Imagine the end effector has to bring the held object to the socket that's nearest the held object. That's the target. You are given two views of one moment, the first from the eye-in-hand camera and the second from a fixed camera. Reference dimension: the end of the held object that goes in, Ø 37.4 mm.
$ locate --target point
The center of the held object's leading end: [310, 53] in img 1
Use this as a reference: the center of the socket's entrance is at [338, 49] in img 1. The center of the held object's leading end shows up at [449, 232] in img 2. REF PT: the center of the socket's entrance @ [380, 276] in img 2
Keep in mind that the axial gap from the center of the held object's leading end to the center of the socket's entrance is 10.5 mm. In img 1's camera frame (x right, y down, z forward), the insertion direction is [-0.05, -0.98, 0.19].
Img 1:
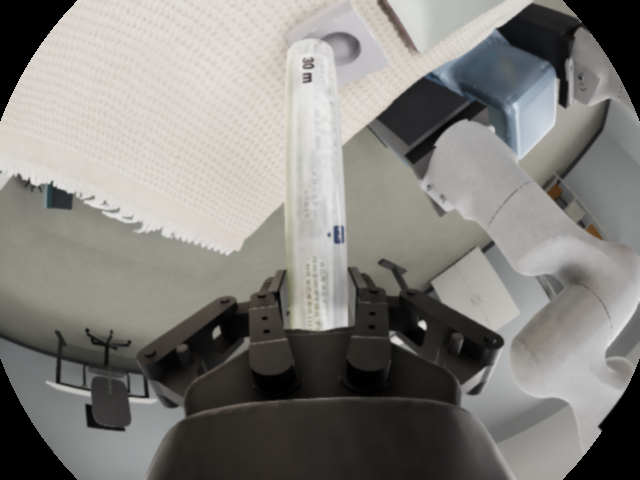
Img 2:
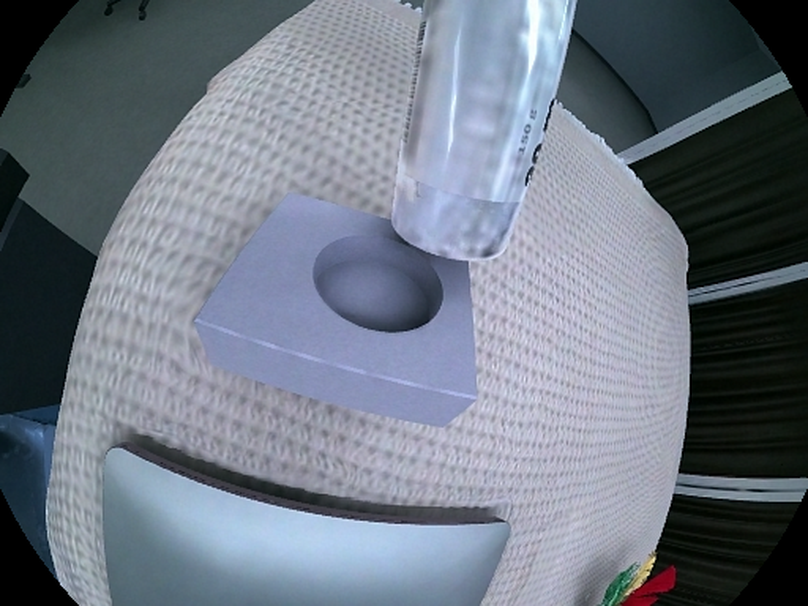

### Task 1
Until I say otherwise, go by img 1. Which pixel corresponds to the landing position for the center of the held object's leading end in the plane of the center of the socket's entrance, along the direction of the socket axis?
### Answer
[309, 47]
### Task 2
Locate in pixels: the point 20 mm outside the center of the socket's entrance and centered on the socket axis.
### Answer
[341, 62]
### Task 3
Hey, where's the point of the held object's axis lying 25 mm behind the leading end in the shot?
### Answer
[310, 74]
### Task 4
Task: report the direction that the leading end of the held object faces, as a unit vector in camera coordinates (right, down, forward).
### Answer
[-0.03, -1.00, -0.02]
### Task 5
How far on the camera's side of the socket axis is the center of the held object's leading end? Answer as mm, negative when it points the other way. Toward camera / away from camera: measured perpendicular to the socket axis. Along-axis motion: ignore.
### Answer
6
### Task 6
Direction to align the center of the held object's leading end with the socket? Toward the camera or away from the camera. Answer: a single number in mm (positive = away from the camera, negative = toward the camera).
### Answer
6
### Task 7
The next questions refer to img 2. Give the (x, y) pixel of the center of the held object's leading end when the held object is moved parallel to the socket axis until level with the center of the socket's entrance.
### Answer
[437, 256]
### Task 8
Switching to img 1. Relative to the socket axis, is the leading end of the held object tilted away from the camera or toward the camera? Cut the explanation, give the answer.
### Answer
toward
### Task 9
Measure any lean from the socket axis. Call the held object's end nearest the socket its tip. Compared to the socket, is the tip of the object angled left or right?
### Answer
Right.
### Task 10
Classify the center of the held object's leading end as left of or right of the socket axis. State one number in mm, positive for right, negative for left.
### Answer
-24
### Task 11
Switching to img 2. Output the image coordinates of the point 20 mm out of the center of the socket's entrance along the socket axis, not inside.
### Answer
[400, 219]
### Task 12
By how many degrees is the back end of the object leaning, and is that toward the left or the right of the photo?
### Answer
10°, toward the left.
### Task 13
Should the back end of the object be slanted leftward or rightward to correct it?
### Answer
It should be slanted rightward.
